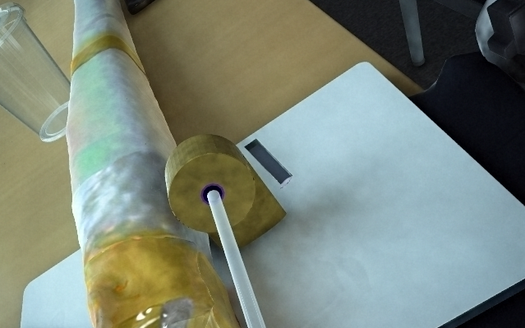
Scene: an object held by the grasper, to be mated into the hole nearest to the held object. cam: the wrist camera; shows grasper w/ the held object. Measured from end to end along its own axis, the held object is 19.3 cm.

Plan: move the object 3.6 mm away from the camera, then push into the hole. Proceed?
No. Swing the object's tail end 6.5 degrees toward the camera, pivoting on its leading end. Then make that move, and slide it straight in.
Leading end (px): (213, 195)
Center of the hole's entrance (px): (212, 194)
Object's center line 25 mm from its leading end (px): (223, 225)
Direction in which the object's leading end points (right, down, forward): [-0.17, -0.51, 0.84]
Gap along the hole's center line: 8.4 mm
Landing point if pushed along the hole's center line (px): (210, 187)
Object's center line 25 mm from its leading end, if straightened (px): (221, 220)
